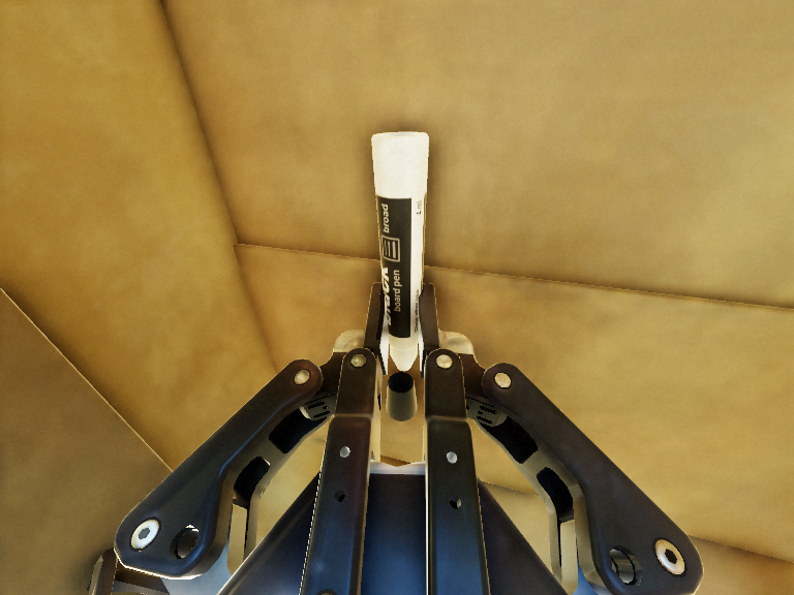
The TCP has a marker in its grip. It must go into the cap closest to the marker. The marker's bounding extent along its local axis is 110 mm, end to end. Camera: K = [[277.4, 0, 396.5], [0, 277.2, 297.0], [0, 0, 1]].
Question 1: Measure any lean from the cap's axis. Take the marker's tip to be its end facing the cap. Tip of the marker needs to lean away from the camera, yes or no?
No
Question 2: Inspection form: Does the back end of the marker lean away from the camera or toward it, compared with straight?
The back end leans 2° toward the camera.
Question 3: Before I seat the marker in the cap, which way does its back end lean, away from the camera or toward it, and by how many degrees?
Toward the camera, by 2 degrees.
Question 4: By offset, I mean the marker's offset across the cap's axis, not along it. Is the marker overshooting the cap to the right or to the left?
right
